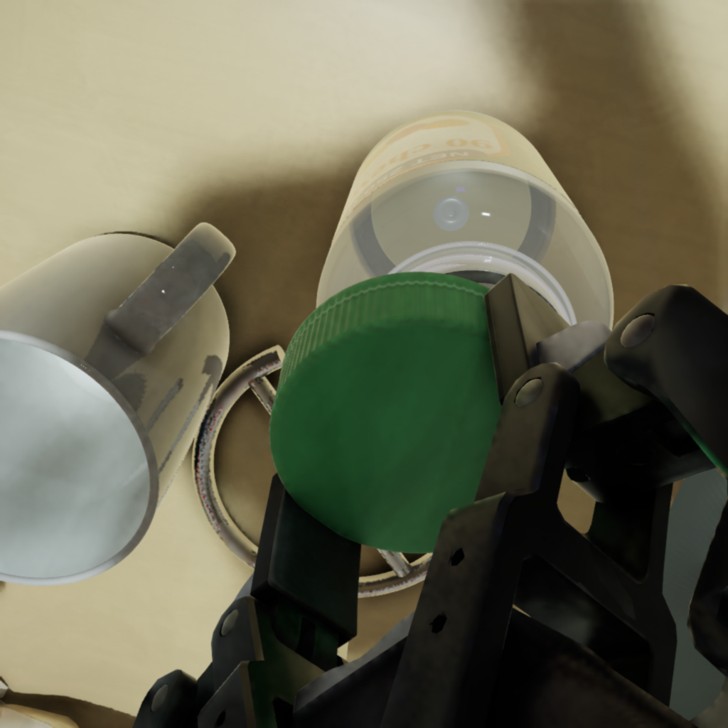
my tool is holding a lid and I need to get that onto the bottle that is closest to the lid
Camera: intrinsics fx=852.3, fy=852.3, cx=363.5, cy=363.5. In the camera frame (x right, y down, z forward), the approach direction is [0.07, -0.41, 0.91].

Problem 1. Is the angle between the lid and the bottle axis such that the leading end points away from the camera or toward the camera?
Toward
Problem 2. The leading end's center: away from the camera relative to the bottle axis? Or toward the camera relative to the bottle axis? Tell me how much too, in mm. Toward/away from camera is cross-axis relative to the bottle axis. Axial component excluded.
Toward, 2.6 mm
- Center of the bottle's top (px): (468, 369)
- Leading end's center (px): (416, 393)
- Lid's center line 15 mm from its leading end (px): (416, 436)
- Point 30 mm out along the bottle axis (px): (475, 430)
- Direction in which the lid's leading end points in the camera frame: [0.05, -0.54, 0.84]
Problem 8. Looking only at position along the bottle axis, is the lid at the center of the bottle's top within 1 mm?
No
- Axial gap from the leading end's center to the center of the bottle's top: 17.2 mm
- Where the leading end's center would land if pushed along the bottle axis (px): (417, 361)
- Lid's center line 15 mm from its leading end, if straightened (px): (415, 426)
